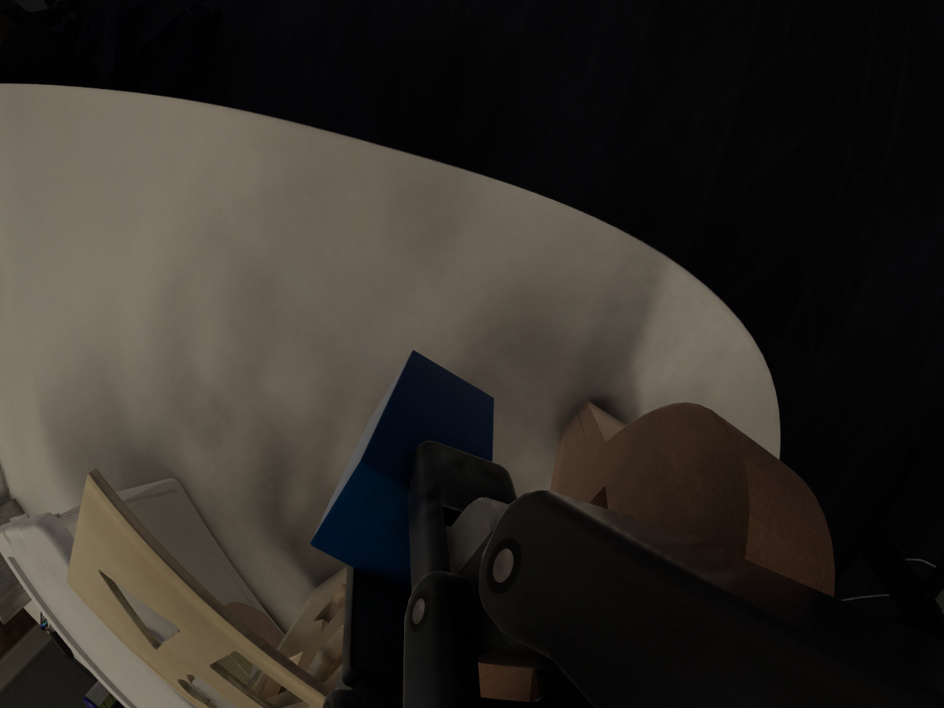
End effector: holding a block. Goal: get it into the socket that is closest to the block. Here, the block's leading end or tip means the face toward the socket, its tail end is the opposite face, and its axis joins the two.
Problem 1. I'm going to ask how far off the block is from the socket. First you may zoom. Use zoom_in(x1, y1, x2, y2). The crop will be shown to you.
zoom_in(300, 238, 770, 708)
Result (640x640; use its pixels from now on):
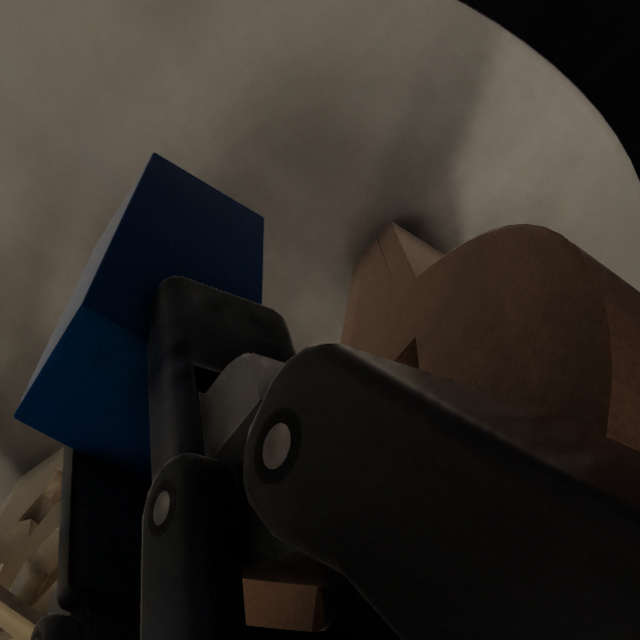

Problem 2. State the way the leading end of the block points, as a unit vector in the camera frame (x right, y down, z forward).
[0.84, 0.51, 0.15]

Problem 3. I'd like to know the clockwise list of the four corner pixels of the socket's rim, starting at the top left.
(415, 336), (436, 558), (310, 639), (333, 424)

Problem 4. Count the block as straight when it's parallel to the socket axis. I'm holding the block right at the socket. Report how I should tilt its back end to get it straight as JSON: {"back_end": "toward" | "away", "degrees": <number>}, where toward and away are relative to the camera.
{"back_end": "away", "degrees": 8}

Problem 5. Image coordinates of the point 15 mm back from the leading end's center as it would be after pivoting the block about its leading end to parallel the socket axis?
(156, 300)

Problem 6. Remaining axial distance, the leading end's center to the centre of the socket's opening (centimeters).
4.0 cm

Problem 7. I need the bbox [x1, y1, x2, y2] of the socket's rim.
[310, 336, 436, 639]

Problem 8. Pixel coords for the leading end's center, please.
(222, 339)

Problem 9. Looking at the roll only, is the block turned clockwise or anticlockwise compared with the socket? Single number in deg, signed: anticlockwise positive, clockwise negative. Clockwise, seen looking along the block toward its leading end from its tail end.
1

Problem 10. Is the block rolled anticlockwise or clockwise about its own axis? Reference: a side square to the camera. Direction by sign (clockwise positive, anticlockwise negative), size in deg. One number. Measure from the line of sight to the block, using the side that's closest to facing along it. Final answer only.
35

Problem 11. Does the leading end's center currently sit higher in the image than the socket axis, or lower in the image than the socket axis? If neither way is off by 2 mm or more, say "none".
Higher

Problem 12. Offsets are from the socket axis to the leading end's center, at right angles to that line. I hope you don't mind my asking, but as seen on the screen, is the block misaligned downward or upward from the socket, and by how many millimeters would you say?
Upward, 10 mm

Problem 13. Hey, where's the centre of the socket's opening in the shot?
(372, 476)

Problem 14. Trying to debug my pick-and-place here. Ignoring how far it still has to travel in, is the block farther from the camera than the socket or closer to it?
Farther

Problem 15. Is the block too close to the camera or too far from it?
Too far

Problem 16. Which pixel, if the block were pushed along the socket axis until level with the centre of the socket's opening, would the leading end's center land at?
(387, 431)

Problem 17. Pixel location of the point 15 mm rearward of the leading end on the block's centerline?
(155, 303)

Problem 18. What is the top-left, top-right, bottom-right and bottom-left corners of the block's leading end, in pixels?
(265, 217), (260, 397), (165, 493), (199, 304)

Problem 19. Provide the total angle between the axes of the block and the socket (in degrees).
9°
